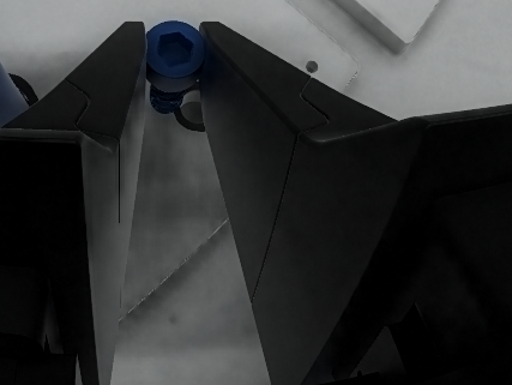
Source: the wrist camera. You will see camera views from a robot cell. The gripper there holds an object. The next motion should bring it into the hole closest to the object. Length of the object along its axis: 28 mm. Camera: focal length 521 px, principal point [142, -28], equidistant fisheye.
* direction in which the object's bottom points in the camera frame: [-0.02, 0.56, 0.83]

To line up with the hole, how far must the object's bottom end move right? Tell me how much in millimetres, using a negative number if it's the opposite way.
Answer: +8.1

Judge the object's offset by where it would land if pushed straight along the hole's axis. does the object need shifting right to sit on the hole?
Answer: yes
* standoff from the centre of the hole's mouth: 0.4 mm
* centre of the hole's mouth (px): [198, 106]
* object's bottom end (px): [166, 98]
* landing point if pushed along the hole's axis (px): [165, 98]

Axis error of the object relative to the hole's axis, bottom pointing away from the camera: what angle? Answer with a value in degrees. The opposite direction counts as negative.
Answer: -3

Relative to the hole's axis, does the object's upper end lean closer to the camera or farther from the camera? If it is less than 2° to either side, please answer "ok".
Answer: farther
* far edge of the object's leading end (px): [170, 83]
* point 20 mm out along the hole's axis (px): [208, 78]
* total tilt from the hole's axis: 3°
